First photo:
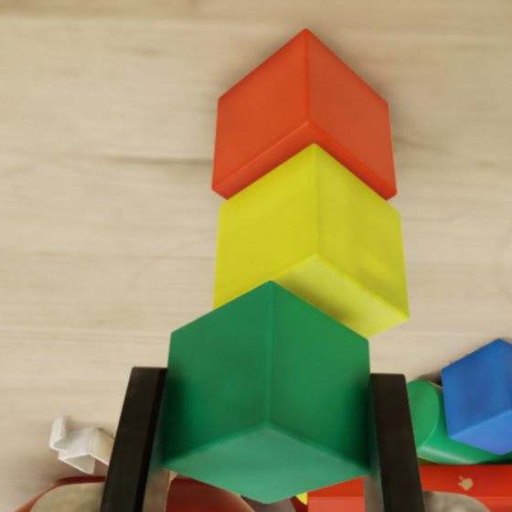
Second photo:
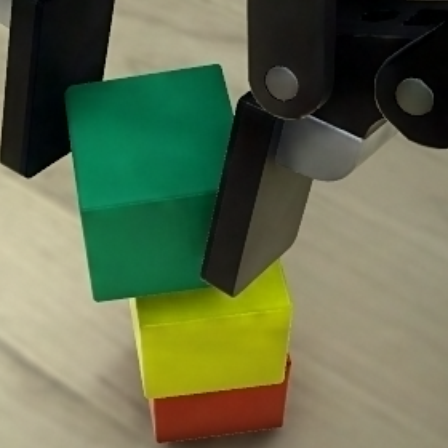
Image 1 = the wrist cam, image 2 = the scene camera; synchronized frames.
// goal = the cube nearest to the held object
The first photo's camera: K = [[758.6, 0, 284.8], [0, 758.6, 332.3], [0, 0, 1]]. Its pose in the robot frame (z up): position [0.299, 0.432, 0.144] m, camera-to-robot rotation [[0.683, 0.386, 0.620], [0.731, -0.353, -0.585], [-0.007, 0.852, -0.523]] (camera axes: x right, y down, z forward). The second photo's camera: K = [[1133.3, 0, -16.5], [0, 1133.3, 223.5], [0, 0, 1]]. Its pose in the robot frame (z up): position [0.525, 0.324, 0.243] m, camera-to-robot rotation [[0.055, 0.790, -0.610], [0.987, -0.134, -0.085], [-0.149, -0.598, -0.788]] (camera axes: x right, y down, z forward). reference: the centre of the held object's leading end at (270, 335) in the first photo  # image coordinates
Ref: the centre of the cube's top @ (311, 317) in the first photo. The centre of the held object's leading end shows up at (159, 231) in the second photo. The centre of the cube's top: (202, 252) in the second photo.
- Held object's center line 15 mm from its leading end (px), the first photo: (268, 401)
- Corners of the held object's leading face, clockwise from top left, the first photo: (169, 331), (271, 276), (370, 338), (269, 381)
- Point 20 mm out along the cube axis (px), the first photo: (312, 405)
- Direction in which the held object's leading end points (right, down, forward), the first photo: [0.01, -0.86, 0.52]
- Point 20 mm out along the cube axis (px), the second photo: (202, 188)
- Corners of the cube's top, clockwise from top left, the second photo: (118, 202), (261, 182), (294, 308), (139, 327)
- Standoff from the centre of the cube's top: 3.0 mm
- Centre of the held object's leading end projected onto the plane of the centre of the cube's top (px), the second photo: (159, 240)
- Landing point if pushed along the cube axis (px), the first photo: (270, 322)
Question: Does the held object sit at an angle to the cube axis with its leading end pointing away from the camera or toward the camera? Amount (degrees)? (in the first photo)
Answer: 0°
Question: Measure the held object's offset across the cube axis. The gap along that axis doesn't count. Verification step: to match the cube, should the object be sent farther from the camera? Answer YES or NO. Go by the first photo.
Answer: NO
